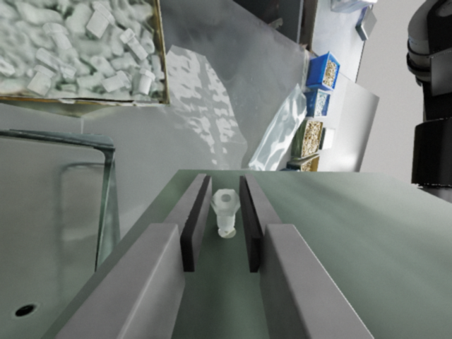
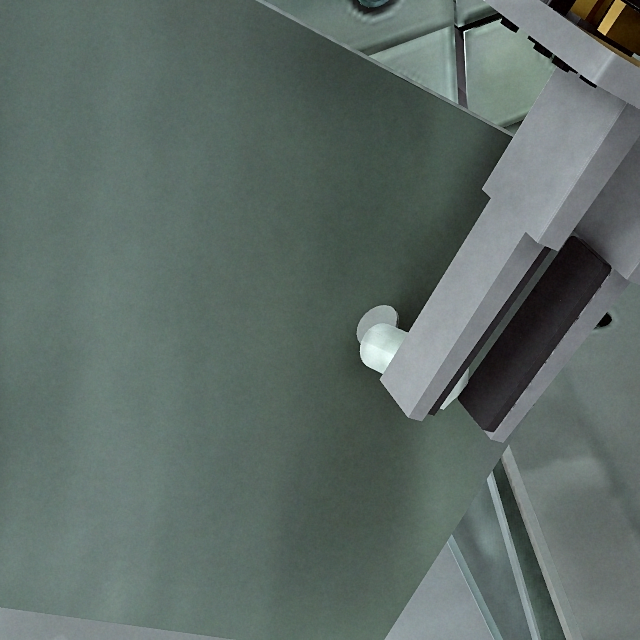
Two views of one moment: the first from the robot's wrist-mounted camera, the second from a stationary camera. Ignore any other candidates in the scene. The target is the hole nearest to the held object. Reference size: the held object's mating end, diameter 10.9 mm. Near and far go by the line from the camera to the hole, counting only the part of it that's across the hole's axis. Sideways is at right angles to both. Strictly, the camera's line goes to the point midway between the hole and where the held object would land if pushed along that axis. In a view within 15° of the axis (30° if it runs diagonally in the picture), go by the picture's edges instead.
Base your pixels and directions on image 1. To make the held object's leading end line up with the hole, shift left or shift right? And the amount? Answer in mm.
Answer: right, 0.8 mm

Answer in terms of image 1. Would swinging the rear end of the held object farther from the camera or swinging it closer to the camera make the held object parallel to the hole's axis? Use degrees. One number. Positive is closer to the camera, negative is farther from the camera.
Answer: -14

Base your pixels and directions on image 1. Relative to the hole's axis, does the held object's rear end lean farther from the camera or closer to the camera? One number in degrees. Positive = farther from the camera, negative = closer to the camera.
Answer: -14

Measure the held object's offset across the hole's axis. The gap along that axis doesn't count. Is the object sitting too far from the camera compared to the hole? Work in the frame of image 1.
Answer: Yes

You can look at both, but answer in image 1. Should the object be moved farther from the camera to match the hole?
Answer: No
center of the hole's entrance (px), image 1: (227, 230)
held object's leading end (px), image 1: (225, 223)
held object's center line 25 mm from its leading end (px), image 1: (225, 197)
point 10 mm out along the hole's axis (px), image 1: (227, 218)
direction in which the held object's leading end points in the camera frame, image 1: [0.00, 0.78, 0.62]
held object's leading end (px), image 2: (377, 345)
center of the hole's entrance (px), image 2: (377, 326)
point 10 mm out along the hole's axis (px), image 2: (399, 347)
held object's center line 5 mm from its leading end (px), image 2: (390, 350)
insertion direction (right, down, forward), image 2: [-0.46, -0.47, 0.75]
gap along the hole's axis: 2.1 mm
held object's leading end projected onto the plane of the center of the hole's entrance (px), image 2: (372, 340)
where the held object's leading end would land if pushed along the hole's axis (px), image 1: (225, 226)

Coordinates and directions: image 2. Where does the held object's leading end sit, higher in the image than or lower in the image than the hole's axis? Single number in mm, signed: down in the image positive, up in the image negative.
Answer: +3.2
